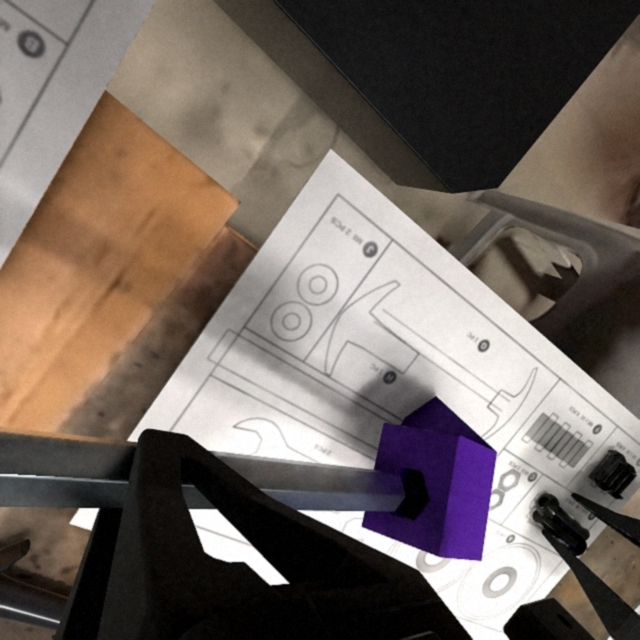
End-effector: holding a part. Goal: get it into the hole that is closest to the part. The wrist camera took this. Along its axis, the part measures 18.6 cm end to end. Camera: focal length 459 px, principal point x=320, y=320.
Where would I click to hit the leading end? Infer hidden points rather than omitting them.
x=389, y=490
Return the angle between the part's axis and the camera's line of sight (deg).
34 degrees
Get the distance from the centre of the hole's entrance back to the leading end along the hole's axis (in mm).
4 mm
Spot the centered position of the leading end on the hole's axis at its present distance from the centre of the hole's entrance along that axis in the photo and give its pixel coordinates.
x=401, y=491
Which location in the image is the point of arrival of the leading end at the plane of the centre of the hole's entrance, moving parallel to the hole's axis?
x=393, y=491
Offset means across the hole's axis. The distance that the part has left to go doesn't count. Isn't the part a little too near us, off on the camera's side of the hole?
No
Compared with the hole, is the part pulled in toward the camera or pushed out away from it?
Pushed out
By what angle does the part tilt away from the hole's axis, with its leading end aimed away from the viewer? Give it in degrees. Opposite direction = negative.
+1
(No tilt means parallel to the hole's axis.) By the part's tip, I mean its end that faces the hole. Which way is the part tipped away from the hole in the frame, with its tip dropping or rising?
rising
